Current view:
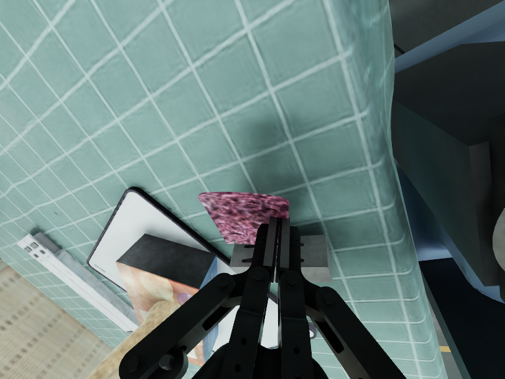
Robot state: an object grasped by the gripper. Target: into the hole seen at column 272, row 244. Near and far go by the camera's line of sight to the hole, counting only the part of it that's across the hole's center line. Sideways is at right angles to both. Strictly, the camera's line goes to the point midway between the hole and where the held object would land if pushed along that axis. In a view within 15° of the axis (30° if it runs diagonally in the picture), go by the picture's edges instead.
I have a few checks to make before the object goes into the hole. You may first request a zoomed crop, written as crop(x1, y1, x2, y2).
crop(150, 120, 330, 300)
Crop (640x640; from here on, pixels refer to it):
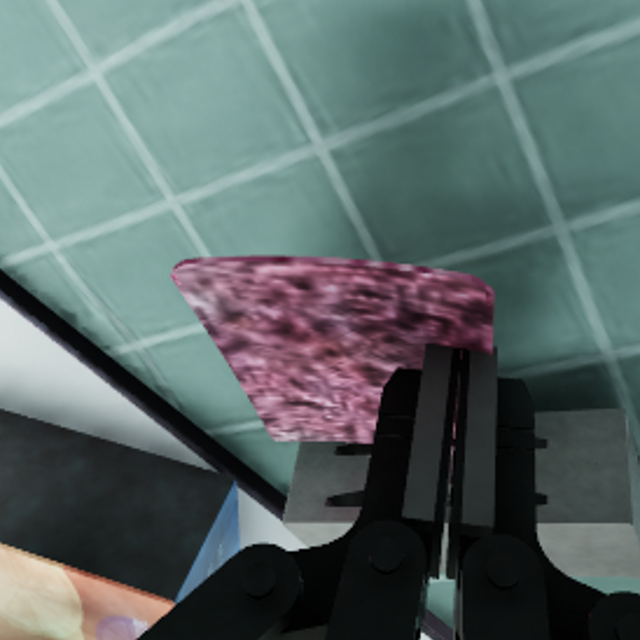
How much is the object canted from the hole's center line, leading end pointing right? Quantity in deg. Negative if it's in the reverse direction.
-8
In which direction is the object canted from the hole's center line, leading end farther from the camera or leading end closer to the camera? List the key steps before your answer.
Leading end at x=379, y=446
50 mm back along its center line: x=353, y=360
If it were straight, that would be at x=297, y=335
The difference has a component of 45.5 px closer to the camera
At about 3.59 px/mm, that's 45.5 / 3.59 = 12.7 mm
Its tail end leans asin(12.7 / 50) = 15° that way, so its leading end points farther from the camera
=> Farther
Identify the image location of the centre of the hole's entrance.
x=436, y=442
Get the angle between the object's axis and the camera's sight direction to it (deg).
21
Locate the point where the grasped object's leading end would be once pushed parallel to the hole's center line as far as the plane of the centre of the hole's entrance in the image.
x=388, y=458
